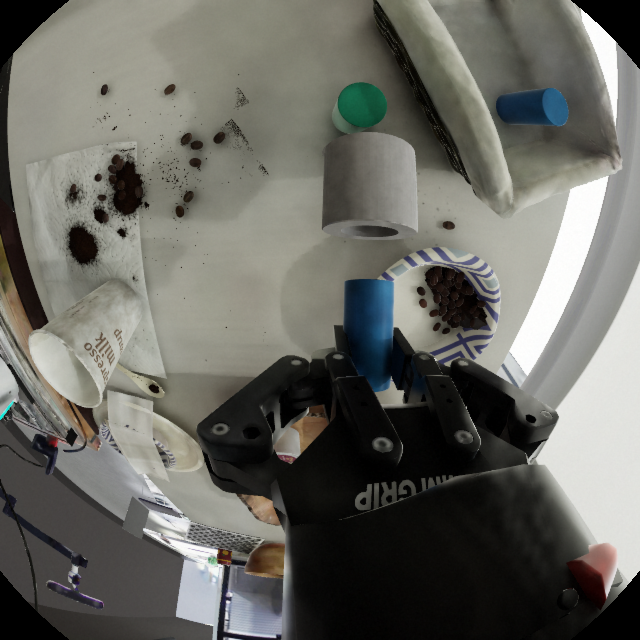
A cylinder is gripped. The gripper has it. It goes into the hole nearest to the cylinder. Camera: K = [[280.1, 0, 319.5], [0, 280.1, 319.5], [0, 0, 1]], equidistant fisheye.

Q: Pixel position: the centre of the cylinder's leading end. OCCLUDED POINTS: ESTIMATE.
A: (369, 281)
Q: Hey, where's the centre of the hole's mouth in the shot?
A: (369, 231)
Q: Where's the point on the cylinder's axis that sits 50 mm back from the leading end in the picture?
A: (366, 368)
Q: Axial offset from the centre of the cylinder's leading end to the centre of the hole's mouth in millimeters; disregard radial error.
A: 28.3 mm
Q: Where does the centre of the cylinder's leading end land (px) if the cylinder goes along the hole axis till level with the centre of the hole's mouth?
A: (370, 232)
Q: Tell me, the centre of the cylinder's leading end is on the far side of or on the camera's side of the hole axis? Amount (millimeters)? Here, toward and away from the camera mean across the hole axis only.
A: Unclear from this view: somewhere between 5.0 mm to the camera's side and 8.0 mm to the far side. I'd look again from closer, or from another side.
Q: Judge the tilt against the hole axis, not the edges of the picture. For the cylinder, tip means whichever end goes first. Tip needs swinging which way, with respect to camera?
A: Toward the camera.
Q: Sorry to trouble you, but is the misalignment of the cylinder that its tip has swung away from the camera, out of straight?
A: Yes
